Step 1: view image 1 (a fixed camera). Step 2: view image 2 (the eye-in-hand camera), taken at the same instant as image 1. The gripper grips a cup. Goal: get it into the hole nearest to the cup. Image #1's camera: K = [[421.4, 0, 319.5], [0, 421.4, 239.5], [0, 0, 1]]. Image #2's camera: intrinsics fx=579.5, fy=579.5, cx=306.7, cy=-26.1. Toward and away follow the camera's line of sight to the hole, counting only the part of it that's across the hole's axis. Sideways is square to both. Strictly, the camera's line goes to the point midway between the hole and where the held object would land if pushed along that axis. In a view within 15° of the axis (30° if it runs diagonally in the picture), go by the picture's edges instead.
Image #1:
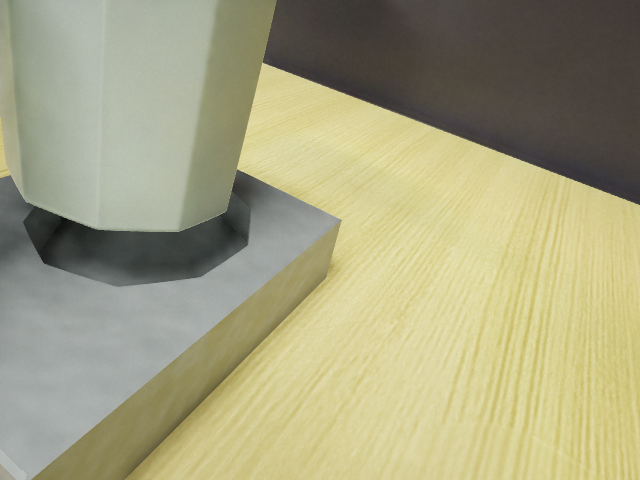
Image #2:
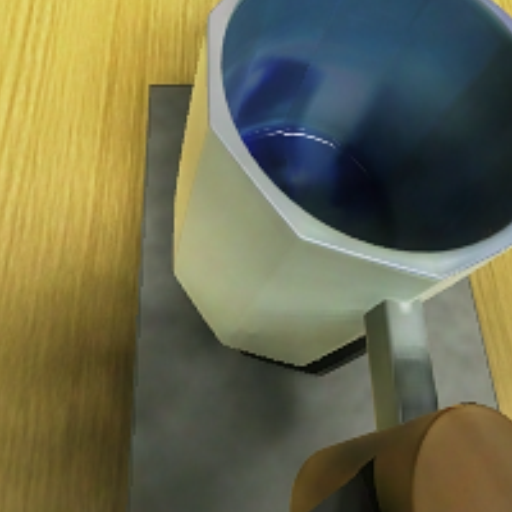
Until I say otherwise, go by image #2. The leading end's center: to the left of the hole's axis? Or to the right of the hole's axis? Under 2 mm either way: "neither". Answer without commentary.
left
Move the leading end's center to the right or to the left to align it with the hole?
right
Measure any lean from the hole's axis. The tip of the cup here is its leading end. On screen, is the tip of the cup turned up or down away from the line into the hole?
down
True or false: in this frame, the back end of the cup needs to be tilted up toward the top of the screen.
False
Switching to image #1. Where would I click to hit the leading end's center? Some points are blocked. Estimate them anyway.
(131, 176)
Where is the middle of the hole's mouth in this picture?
(148, 214)
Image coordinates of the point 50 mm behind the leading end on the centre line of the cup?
(142, 47)
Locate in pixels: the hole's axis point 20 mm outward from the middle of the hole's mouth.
(146, 171)
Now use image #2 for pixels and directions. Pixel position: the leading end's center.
(288, 226)
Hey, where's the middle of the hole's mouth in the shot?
(308, 234)
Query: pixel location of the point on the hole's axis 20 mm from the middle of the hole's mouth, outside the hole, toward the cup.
(320, 223)
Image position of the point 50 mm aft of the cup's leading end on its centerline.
(326, 168)
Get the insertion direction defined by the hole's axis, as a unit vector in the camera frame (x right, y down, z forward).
[-0.19, 0.56, 0.81]
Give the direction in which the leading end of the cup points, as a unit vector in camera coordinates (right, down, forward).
[-0.24, 0.65, 0.72]
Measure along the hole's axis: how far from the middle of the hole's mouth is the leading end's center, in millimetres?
13 mm
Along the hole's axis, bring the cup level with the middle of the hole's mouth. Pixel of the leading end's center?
(282, 234)
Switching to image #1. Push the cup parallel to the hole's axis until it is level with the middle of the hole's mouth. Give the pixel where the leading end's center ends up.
(133, 204)
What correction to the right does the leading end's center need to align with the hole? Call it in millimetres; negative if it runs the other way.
6
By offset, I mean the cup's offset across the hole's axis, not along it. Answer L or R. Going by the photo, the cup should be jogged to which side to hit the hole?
R
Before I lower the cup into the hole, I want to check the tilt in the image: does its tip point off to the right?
No
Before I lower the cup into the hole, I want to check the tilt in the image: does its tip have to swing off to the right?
Yes
